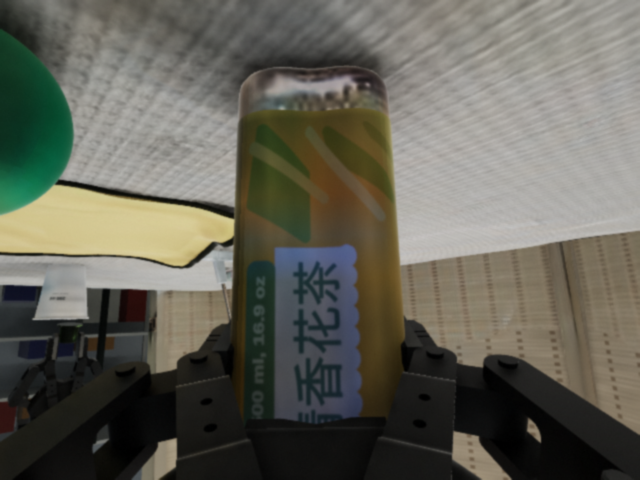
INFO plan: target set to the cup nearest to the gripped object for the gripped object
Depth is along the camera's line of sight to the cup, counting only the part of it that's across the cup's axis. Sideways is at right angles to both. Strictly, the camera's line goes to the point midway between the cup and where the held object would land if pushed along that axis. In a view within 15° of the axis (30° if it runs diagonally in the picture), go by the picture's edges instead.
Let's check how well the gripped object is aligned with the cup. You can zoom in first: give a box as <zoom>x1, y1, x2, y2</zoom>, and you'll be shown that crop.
<zoom>20, 260, 130, 370</zoom>
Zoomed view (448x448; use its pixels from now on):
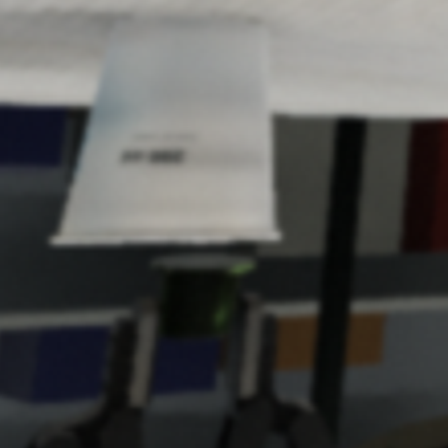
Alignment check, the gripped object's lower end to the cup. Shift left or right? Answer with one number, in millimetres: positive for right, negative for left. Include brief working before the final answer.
Leading end at (203, 261), cup at (170, 240)
Gap along the axis ≈ 8.4 mm
Pushed straight in, it lands at (206, 239)
Its miss has a component of 36.0 px right
Scale that way ≈ 3.07 px/mm
Offset = 36.0 / 3.07 = 11.7 mm
Final answer: -11.7
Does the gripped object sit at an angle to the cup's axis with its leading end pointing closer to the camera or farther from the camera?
closer
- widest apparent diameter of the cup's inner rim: 212 px
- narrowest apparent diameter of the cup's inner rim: 2 px
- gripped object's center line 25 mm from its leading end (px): (195, 325)
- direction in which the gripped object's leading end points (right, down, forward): [0.08, -0.99, 0.07]
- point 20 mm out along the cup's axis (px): (164, 293)
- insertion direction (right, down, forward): [-0.02, -0.98, 0.20]
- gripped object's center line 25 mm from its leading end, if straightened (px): (196, 326)
